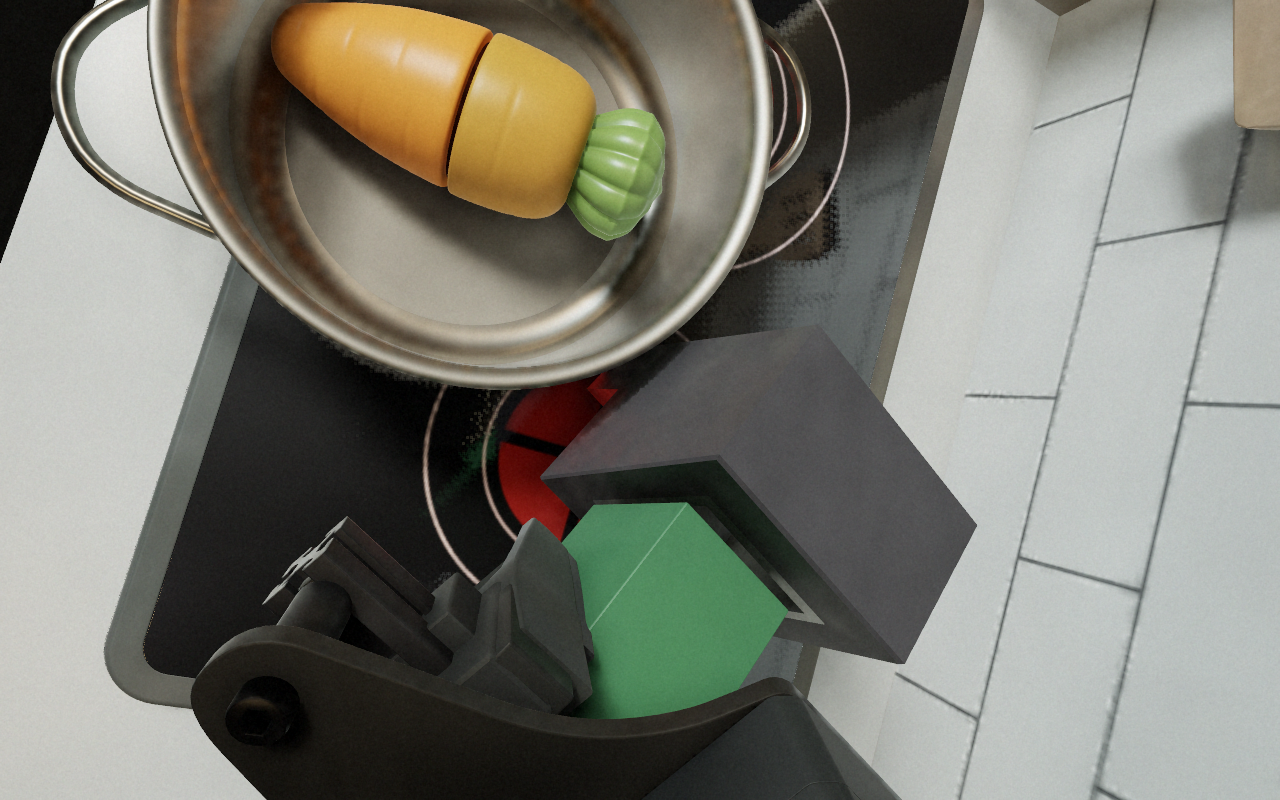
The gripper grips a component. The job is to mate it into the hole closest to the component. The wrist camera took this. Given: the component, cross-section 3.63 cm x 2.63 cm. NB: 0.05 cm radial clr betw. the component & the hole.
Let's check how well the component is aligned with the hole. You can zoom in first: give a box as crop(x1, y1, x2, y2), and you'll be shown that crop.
crop(520, 370, 880, 730)
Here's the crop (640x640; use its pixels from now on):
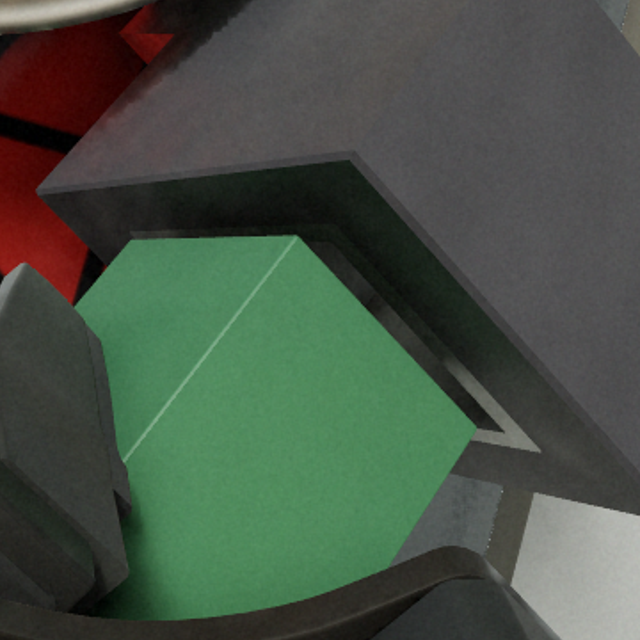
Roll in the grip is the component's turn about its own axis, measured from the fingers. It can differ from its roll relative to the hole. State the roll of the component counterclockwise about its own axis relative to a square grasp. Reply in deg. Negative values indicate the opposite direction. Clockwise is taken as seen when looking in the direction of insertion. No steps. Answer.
1.9
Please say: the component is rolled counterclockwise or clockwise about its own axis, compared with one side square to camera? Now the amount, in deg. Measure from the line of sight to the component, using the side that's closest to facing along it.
clockwise, 25.3°
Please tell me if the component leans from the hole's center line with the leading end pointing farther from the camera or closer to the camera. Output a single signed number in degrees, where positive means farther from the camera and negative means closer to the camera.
-0.9
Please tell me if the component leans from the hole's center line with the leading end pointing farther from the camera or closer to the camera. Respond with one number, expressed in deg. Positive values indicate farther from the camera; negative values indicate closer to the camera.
-0.9
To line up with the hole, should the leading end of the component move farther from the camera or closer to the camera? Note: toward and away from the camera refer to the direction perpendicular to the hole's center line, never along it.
farther
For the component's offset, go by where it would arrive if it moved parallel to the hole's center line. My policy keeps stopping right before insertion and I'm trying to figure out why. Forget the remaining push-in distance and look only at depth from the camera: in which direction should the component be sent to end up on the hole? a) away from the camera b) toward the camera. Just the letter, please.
a
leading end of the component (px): (288, 324)
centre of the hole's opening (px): (313, 330)
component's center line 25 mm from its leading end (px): (136, 527)
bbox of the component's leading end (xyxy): [131, 233, 479, 428]
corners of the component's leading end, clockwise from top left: (131, 238), (297, 233), (479, 428), (282, 392)
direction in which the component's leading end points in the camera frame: [0.60, -0.68, 0.42]
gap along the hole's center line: 3.2 mm
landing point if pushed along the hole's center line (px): (306, 300)
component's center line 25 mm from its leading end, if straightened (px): (138, 528)
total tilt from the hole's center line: 1.0°
